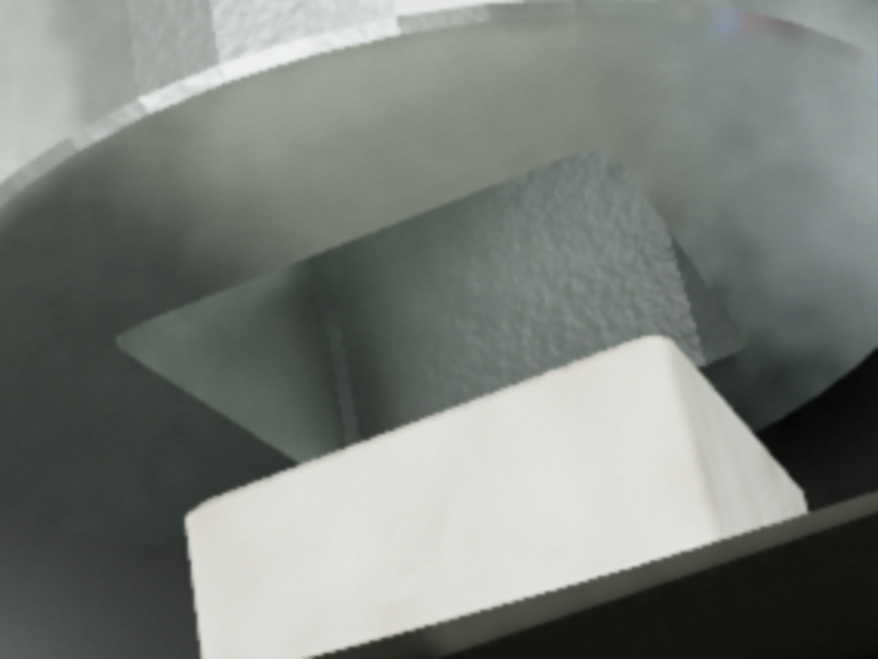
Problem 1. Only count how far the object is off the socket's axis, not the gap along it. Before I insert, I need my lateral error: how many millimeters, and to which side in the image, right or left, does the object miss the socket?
1.7 mm, right

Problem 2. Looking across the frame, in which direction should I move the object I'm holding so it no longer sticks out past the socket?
To the left.

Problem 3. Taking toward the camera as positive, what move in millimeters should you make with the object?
-2.3 mm
